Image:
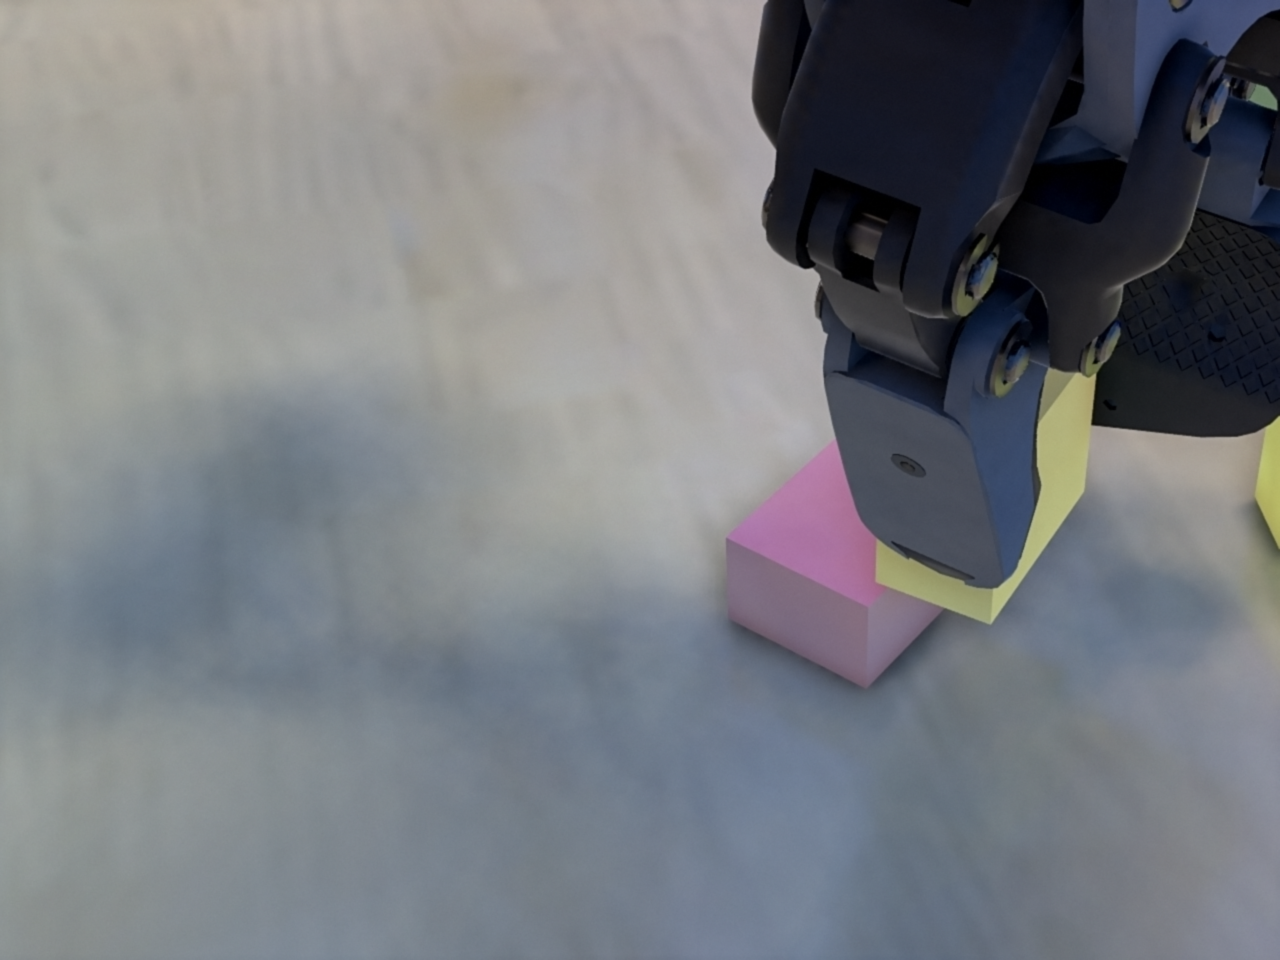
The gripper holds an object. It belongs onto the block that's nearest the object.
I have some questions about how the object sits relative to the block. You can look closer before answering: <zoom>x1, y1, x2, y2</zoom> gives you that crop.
<zoom>500, 180, 1280, 960</zoom>
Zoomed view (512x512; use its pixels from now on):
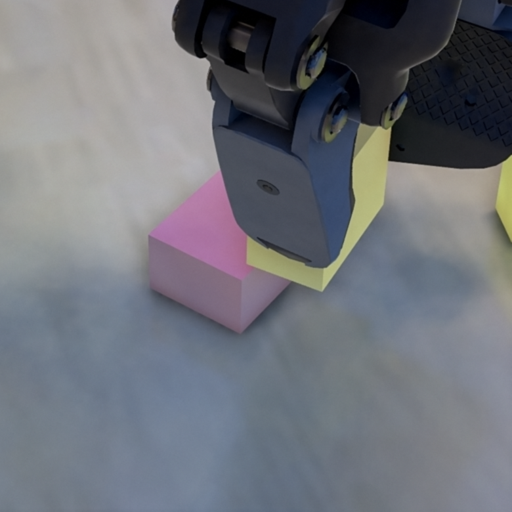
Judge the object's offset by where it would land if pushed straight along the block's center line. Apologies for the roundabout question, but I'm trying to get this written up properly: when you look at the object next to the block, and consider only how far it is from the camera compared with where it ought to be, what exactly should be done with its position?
Move it farther from the camera
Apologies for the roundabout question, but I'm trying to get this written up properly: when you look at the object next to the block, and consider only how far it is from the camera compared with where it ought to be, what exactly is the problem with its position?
It's too close to the camera
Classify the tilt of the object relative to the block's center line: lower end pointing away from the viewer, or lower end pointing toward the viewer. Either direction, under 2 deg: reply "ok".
ok
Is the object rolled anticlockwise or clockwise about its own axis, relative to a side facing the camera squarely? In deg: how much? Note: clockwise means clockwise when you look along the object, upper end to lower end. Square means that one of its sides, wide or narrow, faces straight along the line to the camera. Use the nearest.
clockwise, 23 deg
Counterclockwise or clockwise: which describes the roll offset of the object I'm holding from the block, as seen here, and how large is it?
Counterclockwise, 7°.
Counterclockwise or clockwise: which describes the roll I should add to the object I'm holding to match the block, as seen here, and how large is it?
Clockwise, 7°.
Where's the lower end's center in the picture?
[316, 233]
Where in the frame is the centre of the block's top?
[234, 218]
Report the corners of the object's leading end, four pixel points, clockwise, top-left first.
[311, 179], [383, 204], [322, 291], [246, 263]
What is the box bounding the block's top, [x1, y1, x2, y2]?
[147, 161, 320, 280]
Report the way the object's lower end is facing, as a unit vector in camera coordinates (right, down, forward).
[0.05, 0.76, 0.65]
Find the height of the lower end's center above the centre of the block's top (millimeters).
1.7 mm
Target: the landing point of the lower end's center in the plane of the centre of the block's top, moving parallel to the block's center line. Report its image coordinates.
[315, 239]
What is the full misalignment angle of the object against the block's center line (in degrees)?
0 deg
